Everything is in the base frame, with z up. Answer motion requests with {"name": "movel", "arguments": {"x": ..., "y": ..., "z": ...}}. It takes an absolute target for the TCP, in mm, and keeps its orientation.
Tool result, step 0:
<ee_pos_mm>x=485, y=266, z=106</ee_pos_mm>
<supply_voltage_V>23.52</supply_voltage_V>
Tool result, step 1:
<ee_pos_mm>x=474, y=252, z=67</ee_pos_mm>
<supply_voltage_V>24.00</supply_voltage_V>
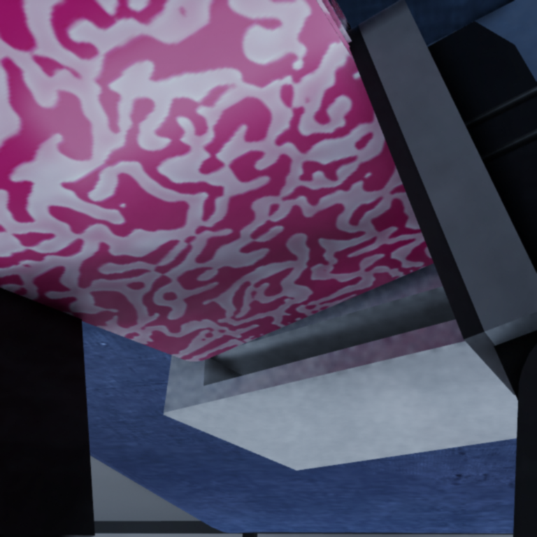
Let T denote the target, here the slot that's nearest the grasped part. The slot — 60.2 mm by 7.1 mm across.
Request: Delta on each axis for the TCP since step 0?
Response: x=-11, y=-14, z=-39

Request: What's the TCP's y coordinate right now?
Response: 252

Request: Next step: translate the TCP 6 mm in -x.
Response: {"name": "movel", "arguments": {"x": 468, "y": 252, "z": 67}}
